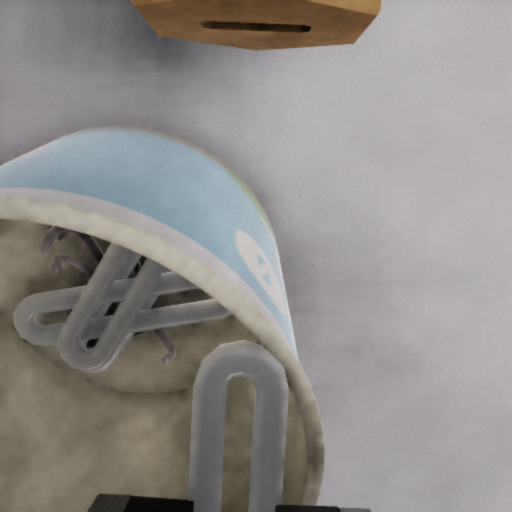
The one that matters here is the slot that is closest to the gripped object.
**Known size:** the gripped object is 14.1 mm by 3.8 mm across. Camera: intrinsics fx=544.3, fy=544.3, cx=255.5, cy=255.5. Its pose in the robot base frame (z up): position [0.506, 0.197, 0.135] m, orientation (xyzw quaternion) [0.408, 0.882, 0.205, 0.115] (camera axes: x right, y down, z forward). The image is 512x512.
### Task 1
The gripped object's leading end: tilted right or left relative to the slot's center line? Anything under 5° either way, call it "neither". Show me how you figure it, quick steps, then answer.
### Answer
Leading end at (243, 341)
20 mm back along its center line: (236, 470)
If it were straight, that would be at (239, 465)
The difference has a component of 2.4 px left
At about 6.54 px/mm, that's 2.4 / 6.54 = 0.4 mm
Its rear end leans asin(0.4 / 20) = 1° that way, so its leading end points right
Final answer: neither

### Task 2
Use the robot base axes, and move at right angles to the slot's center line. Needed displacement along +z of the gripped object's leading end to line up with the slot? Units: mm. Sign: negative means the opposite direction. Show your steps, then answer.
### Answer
Move right ≈ 0.1 mm, along [-0.61, 0.79, -0.03]
Move farther from the camera ≈ 2.0 mm, along [0.25, 0.15, -0.96]
z: 0.1 × -0.03 + 2.0 × -0.96 = -1.9 mm
Final answer: -1.9

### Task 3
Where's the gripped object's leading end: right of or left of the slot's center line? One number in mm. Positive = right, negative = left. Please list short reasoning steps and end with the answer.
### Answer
Leading end at (243, 341), slot at (256, 27)
Gap along the axis ≈ 44.3 mm
Pushed straight in, it lands at (255, 23)
Its miss has a component of 0.6 px left
Scale that way ≈ 7.43 px/mm
Offset = 0.6 / 7.43 = 0.1 mm
Final answer: -0.1

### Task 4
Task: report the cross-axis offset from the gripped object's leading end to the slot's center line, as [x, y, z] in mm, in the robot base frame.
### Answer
[0.4, 0.4, -1.9]

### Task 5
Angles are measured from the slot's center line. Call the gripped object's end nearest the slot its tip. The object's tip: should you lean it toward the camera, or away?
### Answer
toward

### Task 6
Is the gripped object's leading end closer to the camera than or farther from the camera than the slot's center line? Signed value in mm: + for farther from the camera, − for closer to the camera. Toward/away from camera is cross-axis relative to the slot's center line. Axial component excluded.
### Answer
-2.0

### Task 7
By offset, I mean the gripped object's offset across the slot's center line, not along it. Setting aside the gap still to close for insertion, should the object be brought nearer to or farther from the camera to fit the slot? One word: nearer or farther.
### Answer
farther
